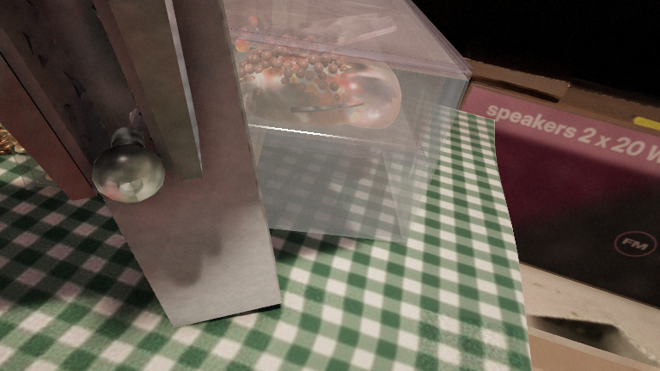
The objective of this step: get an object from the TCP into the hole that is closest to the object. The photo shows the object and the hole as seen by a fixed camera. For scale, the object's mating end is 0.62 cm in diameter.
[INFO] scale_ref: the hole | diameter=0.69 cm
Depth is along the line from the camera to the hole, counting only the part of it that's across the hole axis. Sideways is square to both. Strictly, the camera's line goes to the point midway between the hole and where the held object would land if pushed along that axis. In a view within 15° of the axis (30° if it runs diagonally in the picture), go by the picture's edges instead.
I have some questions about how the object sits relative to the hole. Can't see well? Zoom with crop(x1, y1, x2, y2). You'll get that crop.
crop(40, 30, 230, 220)
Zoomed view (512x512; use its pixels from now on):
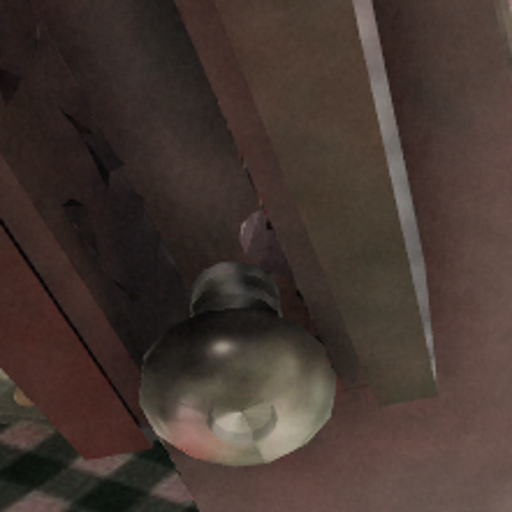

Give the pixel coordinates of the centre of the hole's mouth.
(282, 242)

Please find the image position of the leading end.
(236, 296)

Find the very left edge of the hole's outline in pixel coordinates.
(240, 228)

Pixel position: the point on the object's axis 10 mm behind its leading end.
(240, 369)

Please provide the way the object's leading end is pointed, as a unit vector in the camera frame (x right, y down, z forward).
[-0.40, -0.59, 0.70]

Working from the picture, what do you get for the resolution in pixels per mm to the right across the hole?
12.5

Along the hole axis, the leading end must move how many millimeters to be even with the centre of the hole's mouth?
15 mm

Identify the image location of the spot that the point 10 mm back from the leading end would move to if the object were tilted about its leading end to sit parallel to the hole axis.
(211, 370)

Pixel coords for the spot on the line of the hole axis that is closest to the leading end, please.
(256, 330)

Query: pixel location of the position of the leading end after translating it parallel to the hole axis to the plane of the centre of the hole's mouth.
(264, 210)

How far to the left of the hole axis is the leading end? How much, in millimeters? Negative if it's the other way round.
2

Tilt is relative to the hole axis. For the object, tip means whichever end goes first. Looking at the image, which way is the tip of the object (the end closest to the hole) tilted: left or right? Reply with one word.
left

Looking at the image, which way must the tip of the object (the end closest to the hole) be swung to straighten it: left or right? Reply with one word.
right

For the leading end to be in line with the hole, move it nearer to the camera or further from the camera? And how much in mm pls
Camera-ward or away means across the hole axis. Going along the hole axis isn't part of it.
further, 3 mm

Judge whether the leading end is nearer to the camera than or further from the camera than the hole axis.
nearer
